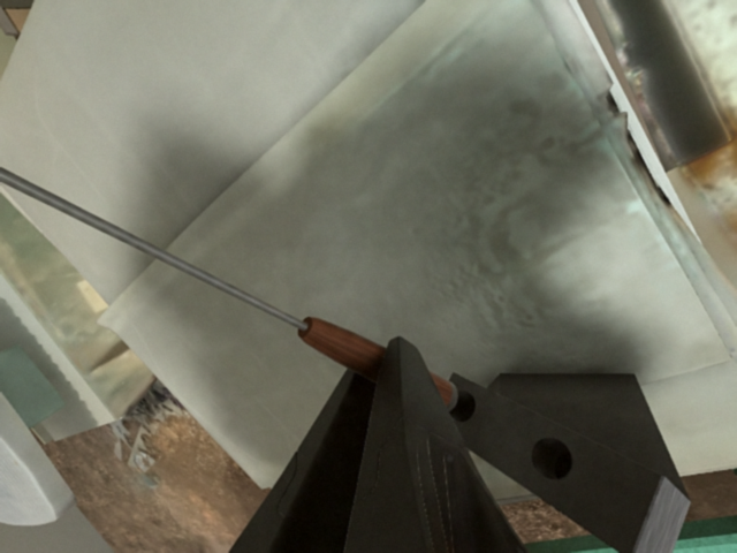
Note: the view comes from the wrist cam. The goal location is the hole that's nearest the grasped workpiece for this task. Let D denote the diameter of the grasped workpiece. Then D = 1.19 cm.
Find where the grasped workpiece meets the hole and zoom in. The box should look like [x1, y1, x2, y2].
[410, 360, 530, 480]
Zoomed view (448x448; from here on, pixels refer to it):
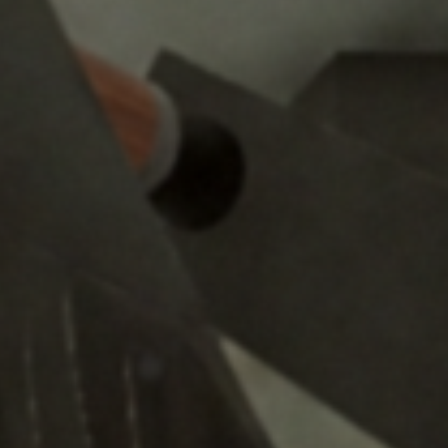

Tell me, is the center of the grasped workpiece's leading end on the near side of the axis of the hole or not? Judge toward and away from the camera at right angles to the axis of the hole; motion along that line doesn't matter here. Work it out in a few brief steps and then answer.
Leading end at [137, 143], hole at [191, 172]
Gap along the axis ≈ 16.8 mm
Pushed straight in, it lands at [220, 192]
Its miss has a component of 34.5 px to the near side
Scale that way ≈ 8.26 px/mm
Offset = 34.5 / 8.26 = 4.2 mm
So: Yes

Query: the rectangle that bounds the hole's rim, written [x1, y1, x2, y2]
[141, 115, 244, 232]

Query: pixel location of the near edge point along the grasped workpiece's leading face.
[180, 169]

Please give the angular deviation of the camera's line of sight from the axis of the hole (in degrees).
34

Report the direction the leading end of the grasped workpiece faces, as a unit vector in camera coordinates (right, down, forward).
[0.66, 0.46, 0.59]
